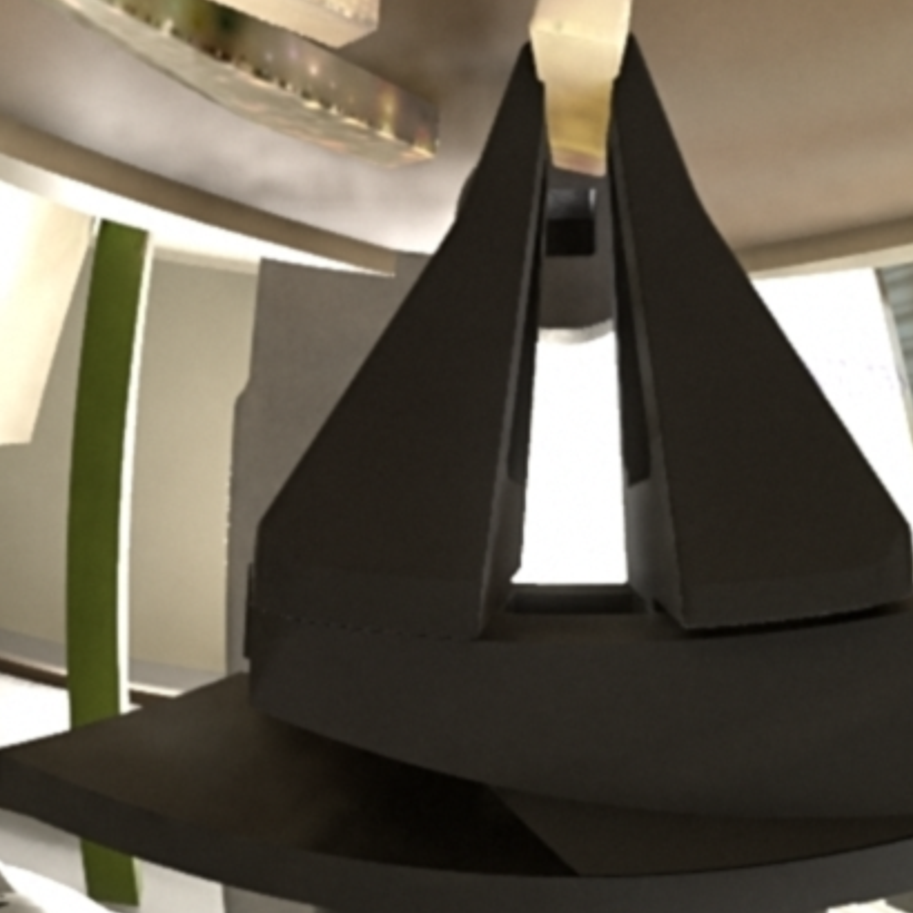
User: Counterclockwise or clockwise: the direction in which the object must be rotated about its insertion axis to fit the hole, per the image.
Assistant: counterclockwise
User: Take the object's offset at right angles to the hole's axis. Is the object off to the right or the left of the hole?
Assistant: It's off to the right.
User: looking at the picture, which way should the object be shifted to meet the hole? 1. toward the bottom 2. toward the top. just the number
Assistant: 1
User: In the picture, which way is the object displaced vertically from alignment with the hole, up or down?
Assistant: Up
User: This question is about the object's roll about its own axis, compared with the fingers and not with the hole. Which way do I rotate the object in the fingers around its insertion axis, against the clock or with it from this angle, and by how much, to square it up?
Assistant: Against the clock, 12°
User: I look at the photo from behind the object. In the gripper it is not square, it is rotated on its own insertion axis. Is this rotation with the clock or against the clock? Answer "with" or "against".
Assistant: with
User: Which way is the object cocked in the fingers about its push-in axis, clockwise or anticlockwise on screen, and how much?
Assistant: clockwise, 12°
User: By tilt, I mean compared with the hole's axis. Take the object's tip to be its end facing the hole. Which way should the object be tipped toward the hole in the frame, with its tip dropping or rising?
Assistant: rising
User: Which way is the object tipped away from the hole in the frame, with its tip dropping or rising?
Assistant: dropping
